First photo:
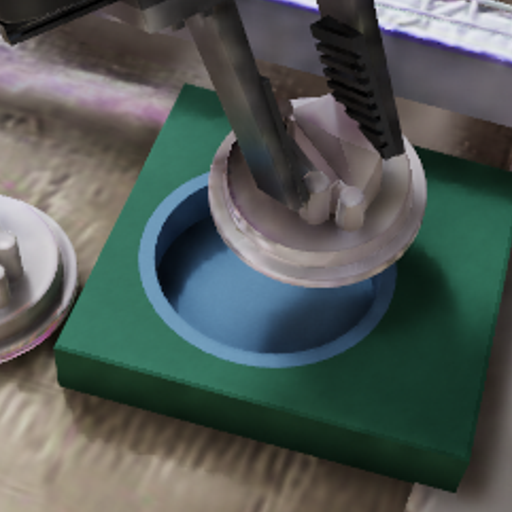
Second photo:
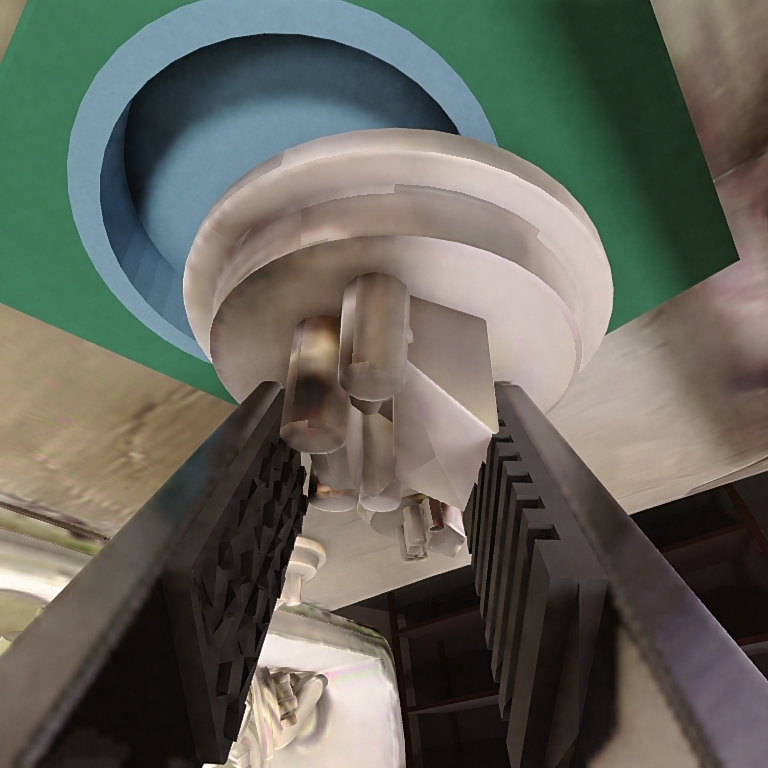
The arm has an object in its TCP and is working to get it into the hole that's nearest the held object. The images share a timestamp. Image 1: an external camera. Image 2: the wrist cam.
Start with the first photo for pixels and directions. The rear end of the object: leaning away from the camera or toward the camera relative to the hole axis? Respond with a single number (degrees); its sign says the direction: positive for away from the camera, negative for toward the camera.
-9
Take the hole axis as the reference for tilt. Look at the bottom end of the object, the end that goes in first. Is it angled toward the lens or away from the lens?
away
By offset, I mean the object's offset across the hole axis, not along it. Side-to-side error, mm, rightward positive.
11.8 mm
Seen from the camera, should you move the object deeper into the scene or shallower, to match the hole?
Shallower
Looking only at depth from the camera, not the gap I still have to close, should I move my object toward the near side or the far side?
Toward the near side.
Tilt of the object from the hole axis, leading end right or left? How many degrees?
Right, 3 degrees
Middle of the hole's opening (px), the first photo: (269, 258)
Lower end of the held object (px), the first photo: (318, 193)
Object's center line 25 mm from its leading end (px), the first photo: (321, 148)
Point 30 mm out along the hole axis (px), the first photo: (278, 198)
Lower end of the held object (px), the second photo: (395, 323)
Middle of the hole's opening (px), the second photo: (304, 251)
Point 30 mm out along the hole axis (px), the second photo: (304, 361)
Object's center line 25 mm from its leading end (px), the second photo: (390, 456)
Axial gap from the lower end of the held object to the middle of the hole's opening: 23.4 mm
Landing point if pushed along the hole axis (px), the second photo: (381, 244)
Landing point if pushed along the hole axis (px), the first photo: (309, 240)
